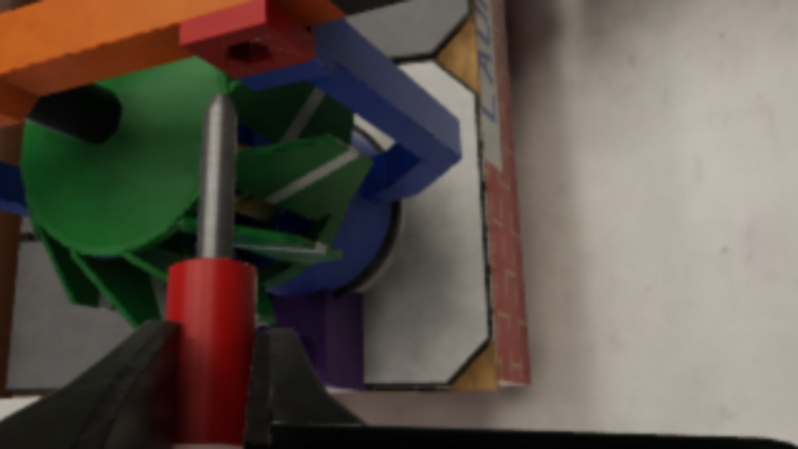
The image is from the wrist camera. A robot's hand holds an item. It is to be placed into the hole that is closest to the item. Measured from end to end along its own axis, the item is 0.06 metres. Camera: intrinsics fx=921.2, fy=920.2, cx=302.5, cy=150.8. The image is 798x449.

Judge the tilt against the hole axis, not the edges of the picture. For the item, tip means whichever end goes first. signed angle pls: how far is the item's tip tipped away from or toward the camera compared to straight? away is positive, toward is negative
+6°
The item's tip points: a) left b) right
b
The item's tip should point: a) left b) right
a
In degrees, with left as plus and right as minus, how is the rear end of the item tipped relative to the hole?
+2°
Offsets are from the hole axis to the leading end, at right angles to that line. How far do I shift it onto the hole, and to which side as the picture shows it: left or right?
4.9 mm to the right
